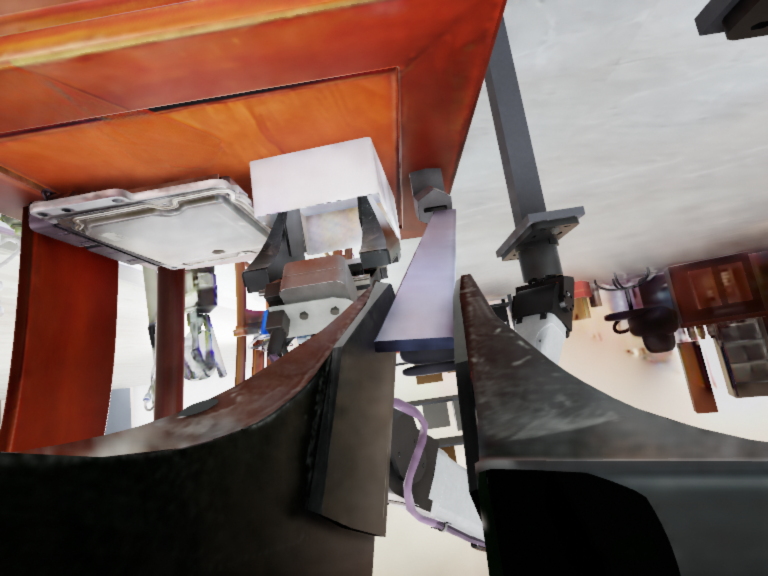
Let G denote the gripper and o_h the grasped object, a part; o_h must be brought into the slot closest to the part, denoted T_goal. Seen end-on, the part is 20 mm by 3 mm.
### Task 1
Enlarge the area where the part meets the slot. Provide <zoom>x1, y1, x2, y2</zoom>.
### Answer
<zoom>400, 160, 500, 260</zoom>
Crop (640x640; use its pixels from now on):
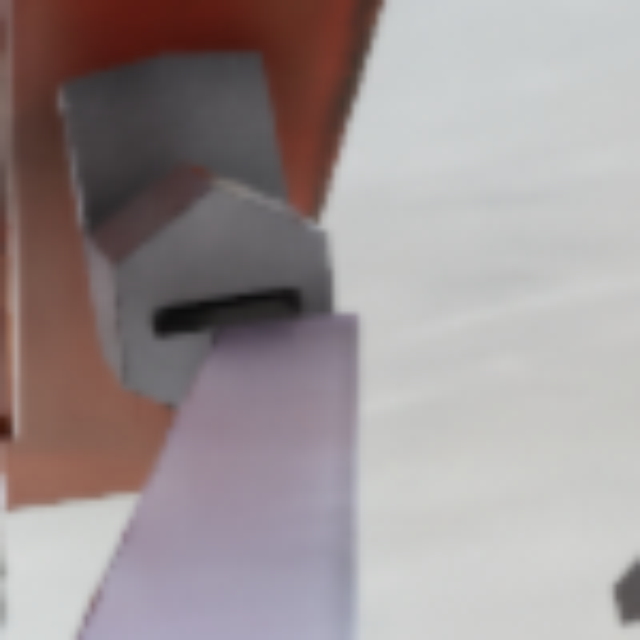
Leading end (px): [287, 330]
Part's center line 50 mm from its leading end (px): [277, 375]
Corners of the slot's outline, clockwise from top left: [150, 309], [300, 285], [303, 315], [153, 339]
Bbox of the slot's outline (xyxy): [150, 285, 303, 339]
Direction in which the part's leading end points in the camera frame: [0.16, -0.28, 0.95]
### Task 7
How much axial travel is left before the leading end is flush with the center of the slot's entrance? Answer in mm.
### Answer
Can't tell exactly from nearly end-on: about 0 to 30 mm. A side view would settle it.
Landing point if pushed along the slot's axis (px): [284, 328]
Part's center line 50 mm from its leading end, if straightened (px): [360, 399]
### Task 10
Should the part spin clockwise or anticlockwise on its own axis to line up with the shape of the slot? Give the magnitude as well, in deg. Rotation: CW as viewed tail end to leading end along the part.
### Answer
Anticlockwise, 0.7 degrees
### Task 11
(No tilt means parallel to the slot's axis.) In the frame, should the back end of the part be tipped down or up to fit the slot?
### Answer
down
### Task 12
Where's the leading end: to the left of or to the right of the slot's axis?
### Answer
Right
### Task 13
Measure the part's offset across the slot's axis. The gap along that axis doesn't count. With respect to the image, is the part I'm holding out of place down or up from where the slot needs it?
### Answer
down
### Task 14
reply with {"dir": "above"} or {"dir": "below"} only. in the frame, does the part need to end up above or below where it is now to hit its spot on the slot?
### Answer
{"dir": "above"}
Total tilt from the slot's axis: 12.2 degrees
